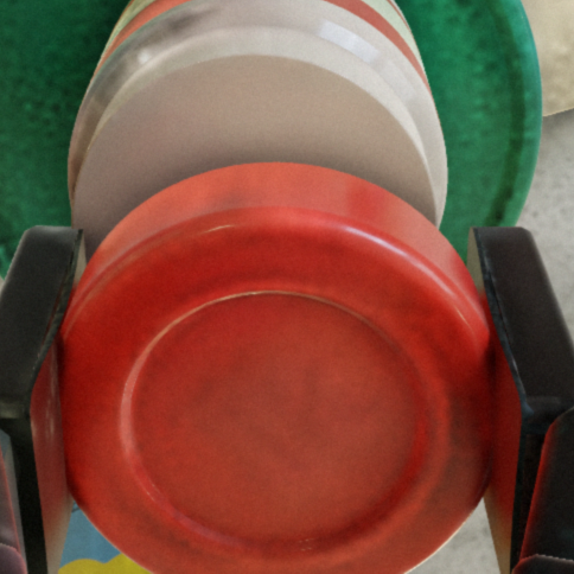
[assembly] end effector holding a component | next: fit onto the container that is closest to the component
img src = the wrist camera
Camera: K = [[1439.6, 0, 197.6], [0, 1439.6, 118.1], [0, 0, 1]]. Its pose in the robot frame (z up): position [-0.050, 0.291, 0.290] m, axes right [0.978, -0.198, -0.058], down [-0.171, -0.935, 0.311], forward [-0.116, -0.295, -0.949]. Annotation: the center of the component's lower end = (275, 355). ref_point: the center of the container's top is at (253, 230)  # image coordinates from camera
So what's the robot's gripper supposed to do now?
Swing the component's back end 3° towards the camera, pivoting on its leading end. Move the component 3 mm left and 10 mm towards the camera. Then guide it straight on.

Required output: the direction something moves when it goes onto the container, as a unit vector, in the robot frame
[0.00, 0.00, -1.00]

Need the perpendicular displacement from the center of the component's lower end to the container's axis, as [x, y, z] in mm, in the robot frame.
[-0.5, 10.5, 0.0]

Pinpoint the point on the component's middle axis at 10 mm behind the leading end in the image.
(273, 406)

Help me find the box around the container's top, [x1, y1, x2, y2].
[70, 53, 439, 392]

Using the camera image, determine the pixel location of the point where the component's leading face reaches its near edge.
(282, 160)

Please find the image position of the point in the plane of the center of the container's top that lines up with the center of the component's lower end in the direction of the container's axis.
(276, 316)
